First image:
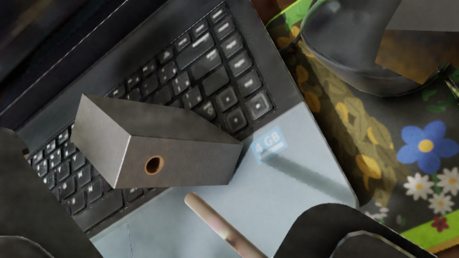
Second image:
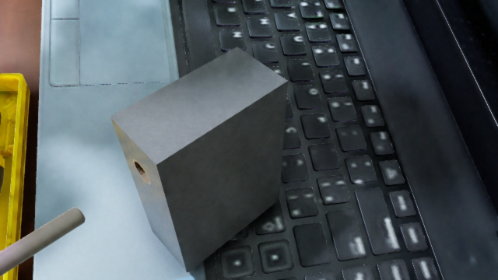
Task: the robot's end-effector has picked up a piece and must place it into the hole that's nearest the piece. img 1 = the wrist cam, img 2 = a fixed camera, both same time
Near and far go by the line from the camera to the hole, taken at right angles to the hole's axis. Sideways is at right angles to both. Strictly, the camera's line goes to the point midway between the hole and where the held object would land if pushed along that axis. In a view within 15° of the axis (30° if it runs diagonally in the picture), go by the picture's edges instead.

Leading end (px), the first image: [189, 197]
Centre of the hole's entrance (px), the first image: [154, 165]
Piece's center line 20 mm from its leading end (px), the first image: [213, 219]
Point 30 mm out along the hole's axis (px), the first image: [189, 196]
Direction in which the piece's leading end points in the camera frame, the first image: [-0.59, -0.35, 0.72]
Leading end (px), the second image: [81, 213]
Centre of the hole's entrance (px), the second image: [141, 172]
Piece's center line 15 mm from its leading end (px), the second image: [39, 239]
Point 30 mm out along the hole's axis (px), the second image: [60, 223]
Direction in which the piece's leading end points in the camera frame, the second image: [0.71, -0.48, 0.51]
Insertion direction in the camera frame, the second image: [0.74, -0.51, 0.44]
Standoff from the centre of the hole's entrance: 22.8 mm
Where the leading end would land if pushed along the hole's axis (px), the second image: [138, 176]
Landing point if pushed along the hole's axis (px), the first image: [163, 173]
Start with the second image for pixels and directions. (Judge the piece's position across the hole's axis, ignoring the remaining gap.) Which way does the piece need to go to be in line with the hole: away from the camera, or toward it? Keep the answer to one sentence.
It needs to go toward the camera.
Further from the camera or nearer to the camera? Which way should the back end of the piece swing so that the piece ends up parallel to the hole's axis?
Further
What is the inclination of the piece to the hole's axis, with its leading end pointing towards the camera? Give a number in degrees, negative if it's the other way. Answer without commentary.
-5
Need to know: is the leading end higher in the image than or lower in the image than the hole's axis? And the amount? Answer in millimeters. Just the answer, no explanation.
0.8 mm lower
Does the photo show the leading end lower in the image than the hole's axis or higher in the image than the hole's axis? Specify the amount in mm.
0.8 mm lower
